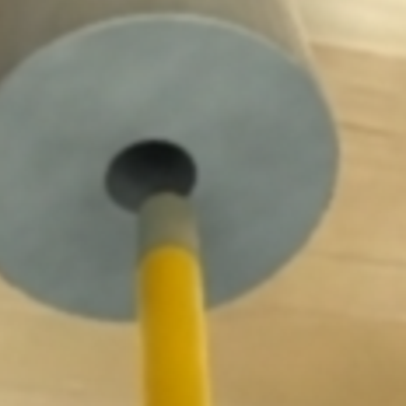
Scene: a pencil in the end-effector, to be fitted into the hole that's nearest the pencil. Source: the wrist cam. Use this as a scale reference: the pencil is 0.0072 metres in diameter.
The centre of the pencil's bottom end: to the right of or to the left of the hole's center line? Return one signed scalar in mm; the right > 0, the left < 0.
1.1

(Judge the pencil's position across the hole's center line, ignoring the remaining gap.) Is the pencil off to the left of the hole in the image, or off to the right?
It's off to the right.

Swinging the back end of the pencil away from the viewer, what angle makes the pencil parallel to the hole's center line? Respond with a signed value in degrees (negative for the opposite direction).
12.1

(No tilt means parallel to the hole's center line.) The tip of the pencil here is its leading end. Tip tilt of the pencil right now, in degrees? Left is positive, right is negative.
-4.5°

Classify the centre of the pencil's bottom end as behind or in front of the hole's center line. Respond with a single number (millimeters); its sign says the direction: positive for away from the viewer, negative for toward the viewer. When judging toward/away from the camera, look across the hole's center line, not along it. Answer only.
-3.7

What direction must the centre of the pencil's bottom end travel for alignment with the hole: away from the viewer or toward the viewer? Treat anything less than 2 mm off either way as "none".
away
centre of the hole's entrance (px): (150, 177)
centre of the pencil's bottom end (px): (166, 211)
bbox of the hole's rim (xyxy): [105, 140, 196, 214]
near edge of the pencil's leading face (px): (162, 188)
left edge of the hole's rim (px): (105, 186)
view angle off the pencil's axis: 28.0°
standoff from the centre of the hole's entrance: 11.5 mm
